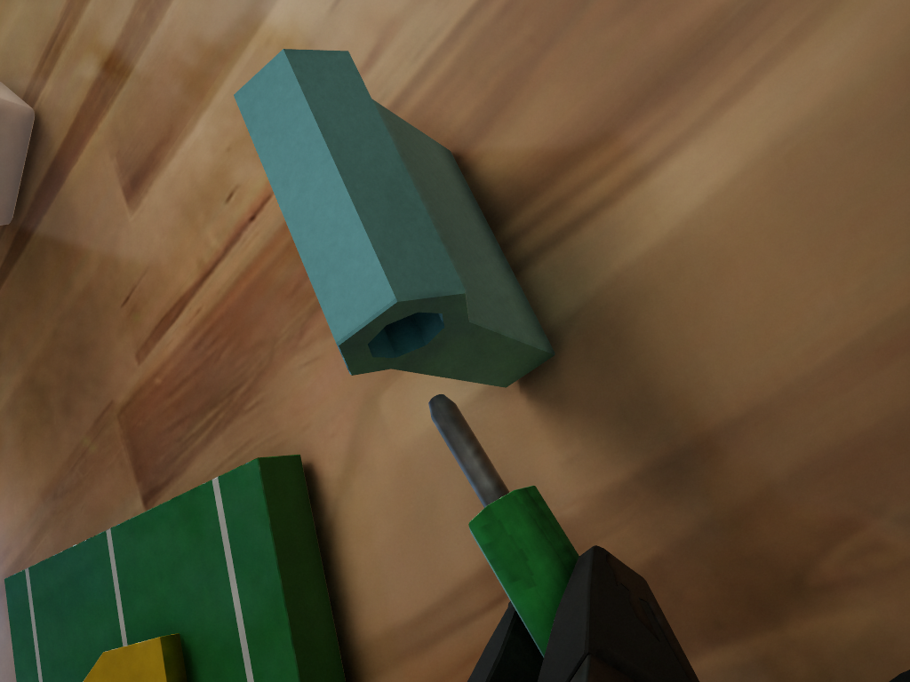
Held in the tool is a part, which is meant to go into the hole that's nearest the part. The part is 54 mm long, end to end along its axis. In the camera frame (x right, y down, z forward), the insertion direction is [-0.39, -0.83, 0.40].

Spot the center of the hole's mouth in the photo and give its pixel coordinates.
(406, 335)
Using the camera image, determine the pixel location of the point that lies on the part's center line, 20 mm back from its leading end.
(491, 491)
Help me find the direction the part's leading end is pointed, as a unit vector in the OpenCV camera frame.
[-0.49, -0.78, 0.40]
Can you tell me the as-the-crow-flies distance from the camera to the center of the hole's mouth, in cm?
17.3 cm
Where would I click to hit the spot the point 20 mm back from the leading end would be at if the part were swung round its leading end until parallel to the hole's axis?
(480, 497)
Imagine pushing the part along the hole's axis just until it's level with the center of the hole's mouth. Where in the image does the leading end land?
(416, 356)
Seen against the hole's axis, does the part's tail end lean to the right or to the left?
Right
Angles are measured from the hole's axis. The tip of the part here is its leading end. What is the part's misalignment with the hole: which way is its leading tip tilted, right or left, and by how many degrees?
Left, 6 degrees
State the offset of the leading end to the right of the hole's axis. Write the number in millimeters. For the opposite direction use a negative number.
0
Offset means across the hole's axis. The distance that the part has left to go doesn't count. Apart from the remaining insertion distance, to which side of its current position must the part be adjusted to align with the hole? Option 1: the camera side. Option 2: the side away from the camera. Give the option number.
1
